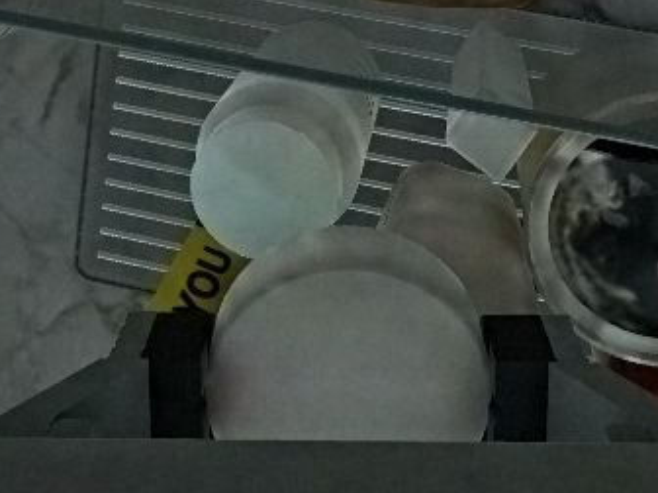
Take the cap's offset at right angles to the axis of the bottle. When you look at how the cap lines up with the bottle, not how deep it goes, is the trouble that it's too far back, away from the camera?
No
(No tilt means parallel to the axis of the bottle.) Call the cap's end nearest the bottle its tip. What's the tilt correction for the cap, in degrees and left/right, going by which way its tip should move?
7° right
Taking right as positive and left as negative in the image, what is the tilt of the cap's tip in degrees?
-7°
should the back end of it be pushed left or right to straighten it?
left
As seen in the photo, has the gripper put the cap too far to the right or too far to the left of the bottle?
It has put it too far to the right.
